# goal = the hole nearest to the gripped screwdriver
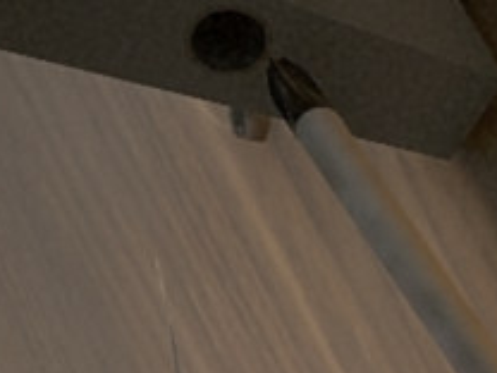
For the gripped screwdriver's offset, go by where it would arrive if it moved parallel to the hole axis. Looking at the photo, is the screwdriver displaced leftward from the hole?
No

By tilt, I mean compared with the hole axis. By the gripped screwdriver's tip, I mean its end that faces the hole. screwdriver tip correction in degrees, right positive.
4

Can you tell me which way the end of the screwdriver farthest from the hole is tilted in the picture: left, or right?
Right

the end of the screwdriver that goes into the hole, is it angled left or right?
left
